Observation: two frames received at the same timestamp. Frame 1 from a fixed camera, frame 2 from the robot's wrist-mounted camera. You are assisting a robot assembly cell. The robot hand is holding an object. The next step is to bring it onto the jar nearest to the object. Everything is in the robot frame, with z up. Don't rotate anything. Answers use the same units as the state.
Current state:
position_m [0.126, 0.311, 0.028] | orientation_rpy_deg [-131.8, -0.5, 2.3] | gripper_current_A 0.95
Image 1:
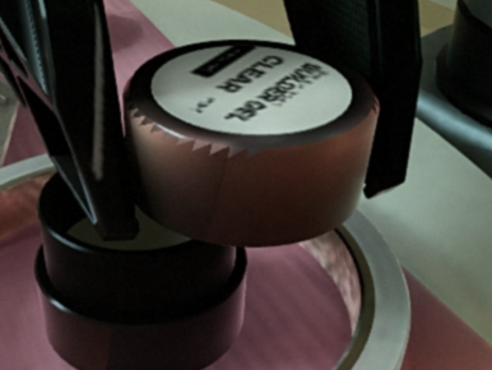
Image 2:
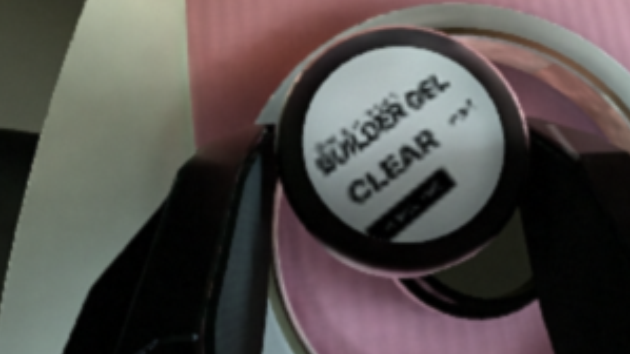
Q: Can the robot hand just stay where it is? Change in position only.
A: [0.000, 0.000, 0.000]
